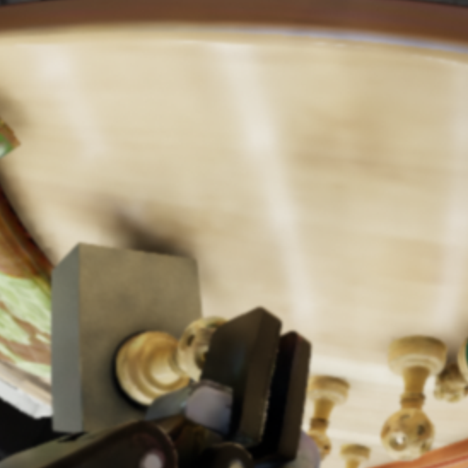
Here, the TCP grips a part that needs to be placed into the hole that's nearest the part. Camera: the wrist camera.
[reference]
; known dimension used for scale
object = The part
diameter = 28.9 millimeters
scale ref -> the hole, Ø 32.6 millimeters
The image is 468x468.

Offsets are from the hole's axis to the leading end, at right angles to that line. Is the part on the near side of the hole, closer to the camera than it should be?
Yes
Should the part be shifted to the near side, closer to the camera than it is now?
No
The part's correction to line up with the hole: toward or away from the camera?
Away
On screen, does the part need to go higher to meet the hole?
No
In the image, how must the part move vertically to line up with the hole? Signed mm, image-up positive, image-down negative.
-1.8 mm
